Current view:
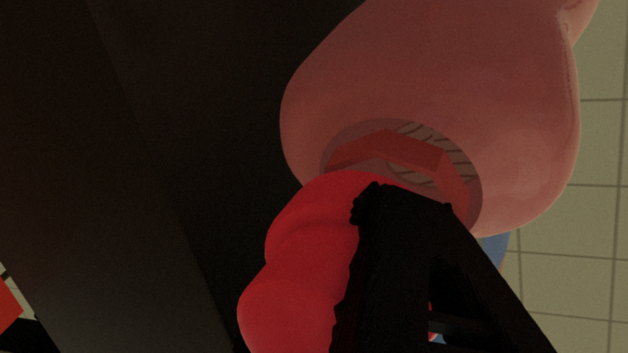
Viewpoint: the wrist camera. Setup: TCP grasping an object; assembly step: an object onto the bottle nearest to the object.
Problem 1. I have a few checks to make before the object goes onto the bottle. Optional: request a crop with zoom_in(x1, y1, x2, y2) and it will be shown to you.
zoom_in(230, 13, 570, 353)
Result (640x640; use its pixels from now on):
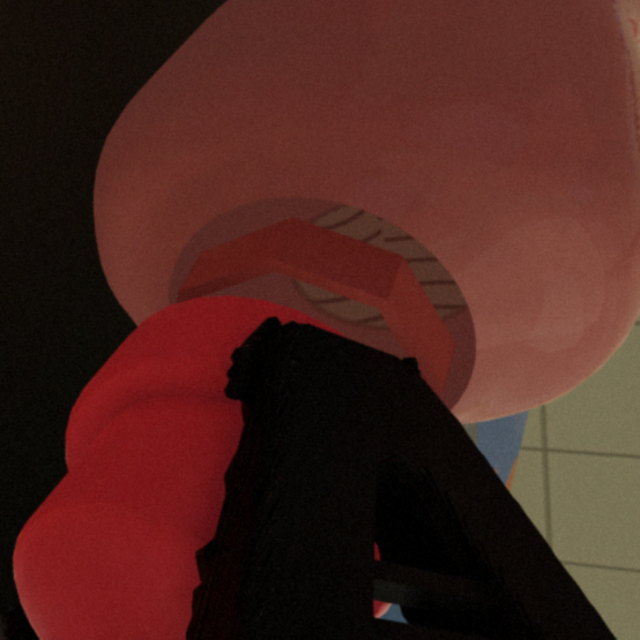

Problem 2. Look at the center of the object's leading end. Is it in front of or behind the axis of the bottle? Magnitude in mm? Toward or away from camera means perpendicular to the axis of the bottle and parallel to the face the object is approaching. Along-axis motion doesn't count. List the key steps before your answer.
Leading end at [263, 448], bottle at [293, 380]
Gap along the axis ≈ 6.4 mm
Pushed straight on, it lands at [280, 408]
Its miss has a component of 31.1 px away from the viewer
Scale that way ≈ 6.82 px/mm
Offset = 31.1 / 6.82 = 4.6 mm
Final answer: behind, 4.6 mm

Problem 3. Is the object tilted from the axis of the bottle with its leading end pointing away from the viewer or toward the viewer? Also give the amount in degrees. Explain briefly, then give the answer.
Leading end at [263, 448]
20 mm back along its center line: [179, 578]
If it were straight, that would be at [200, 596]
The difference has a component of 5.8 px toward the viewer
At about 6.62 px/mm, that's 5.8 / 6.62 = 0.9 mm
Its rear end leans asin(0.9 / 20) = 3° that way, so its leading end points away from the viewer
Final answer: away, 3 degrees

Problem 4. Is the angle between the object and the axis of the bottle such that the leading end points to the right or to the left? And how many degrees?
right, 7 degrees

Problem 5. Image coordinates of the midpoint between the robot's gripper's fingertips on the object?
[225, 434]

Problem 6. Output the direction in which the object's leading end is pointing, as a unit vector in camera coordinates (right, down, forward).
[0.45, -0.50, 0.74]

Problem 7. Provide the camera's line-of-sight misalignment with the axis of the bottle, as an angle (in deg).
43 degrees

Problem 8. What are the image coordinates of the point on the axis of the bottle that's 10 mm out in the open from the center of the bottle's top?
[266, 444]
